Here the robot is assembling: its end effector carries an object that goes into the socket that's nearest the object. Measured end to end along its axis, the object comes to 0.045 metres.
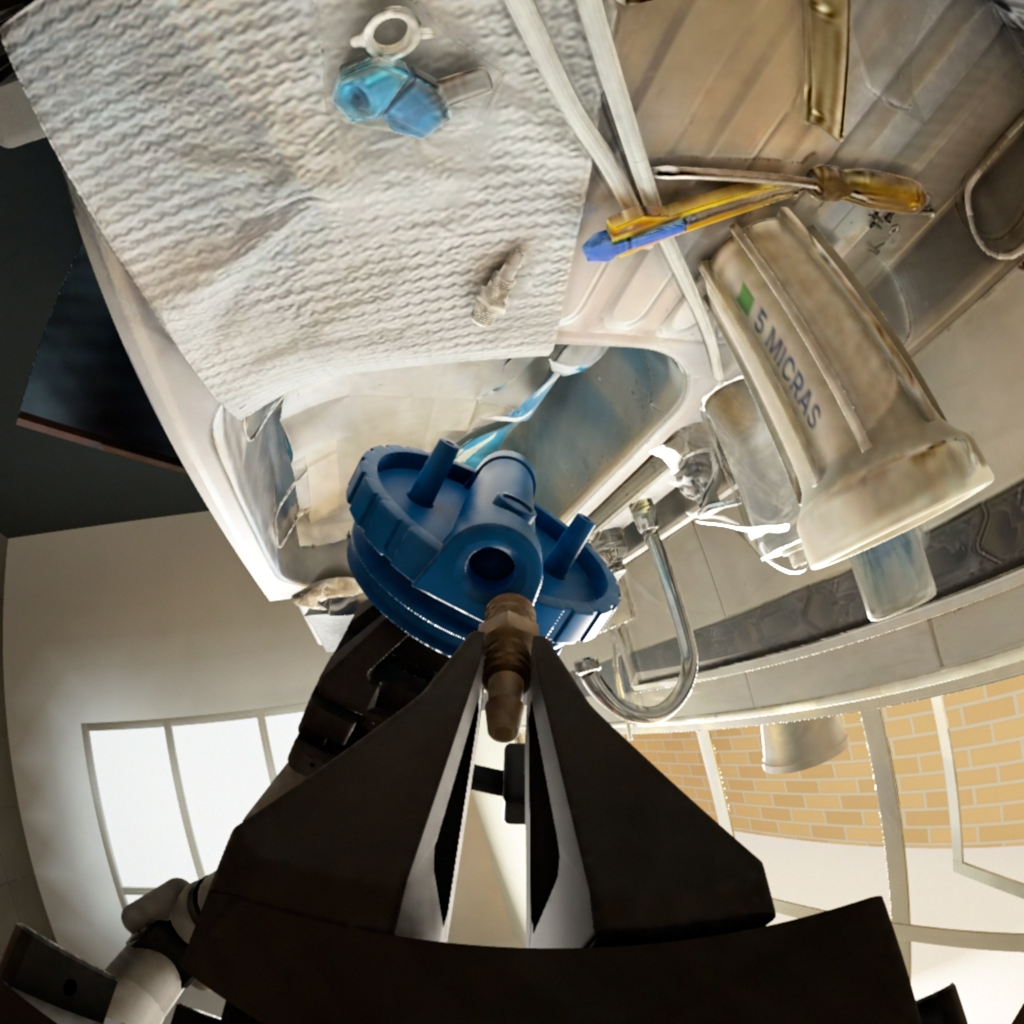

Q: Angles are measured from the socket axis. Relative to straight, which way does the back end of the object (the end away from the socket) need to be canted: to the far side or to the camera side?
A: Camera side
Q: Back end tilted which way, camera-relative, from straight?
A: Away from the camera.
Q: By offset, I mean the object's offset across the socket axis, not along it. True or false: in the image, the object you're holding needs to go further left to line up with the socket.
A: True
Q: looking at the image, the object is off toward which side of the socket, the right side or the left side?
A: the right side
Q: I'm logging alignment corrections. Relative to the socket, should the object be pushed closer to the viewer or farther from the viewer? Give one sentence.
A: It should be pushed closer to the viewer.
